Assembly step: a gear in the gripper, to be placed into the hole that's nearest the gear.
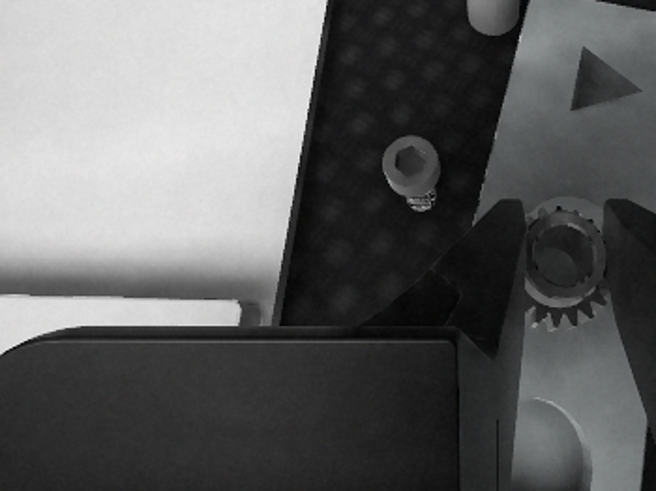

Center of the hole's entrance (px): [570, 246]
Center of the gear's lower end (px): [551, 273]
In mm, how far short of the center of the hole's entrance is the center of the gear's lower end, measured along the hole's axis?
Unclear when looking along the axis: about 7 to 23 mm. A side view would settle it.
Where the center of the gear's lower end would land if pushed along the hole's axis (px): [546, 284]
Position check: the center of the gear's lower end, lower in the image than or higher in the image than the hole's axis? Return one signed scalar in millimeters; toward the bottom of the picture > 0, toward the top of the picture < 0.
8.5
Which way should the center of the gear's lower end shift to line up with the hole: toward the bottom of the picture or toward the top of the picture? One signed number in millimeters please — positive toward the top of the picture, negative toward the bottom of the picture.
8.5
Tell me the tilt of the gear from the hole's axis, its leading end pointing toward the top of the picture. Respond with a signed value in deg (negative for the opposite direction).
1
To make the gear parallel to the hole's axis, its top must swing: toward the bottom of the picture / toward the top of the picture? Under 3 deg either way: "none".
none
